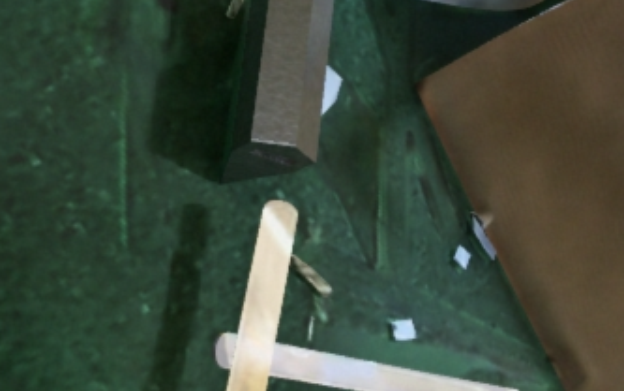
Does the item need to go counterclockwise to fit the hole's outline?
No
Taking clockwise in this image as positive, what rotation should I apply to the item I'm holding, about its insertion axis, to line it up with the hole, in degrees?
+23°
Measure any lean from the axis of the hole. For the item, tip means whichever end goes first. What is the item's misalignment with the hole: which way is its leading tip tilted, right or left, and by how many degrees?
Right, 5 degrees
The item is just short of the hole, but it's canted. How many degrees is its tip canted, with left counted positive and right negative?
-5°
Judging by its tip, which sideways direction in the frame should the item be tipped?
Left
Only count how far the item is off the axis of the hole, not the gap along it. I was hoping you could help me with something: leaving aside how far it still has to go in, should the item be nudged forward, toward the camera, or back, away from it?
forward
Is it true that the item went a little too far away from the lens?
Yes
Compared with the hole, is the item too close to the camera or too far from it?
Too far
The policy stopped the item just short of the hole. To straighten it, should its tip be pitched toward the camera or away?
Its tip should be pitched toward the camera.
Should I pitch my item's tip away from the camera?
No.
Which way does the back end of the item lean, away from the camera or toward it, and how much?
Toward the camera, 3 degrees.
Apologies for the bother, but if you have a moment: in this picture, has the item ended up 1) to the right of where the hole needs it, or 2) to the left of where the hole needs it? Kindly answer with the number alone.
1
